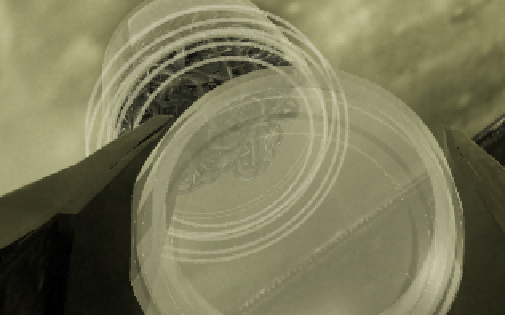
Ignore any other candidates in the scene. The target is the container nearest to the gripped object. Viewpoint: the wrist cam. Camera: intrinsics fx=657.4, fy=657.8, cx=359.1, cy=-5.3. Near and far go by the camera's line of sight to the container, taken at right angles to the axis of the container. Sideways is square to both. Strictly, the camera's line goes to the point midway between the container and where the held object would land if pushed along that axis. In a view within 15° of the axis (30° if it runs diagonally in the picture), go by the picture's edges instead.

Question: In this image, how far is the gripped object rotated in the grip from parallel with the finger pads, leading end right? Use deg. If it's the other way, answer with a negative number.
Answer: 0

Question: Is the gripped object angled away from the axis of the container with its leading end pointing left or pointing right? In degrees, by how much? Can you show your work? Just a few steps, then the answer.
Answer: Leading end at (300, 215)
10 mm back along its center line: (296, 243)
If it were straight, that would be at (316, 245)
The difference has a component of 17.9 px left
At about 5.9 px/mm, that's 17.9 / 5.9 = 3.0 mm
Its back end leans asin(3.0 / 10) = 17° that way, so its leading end points right
Final answer: Right, 17°

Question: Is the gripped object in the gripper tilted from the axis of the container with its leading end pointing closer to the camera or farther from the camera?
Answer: Farther

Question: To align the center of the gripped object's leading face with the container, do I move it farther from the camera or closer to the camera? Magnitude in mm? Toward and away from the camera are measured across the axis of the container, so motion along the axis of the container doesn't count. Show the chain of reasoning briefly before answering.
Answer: Leading end at (300, 215), container at (226, 145)
Gap along the axis ≈ 30.8 mm
Pushed straight on, it lands at (263, 145)
Its miss has a component of 17.5 px farther from the camera
Scale that way ≈ 3.9 px/mm
Offset = 17.5 / 3.9 = 4.5 mm
Final answer: Closer, 4.5 mm
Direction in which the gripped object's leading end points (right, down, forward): [-0.01, -0.16, 0.99]
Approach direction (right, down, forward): [-0.36, -0.22, 0.91]
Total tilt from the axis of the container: 21°
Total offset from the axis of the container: 8.6 mm
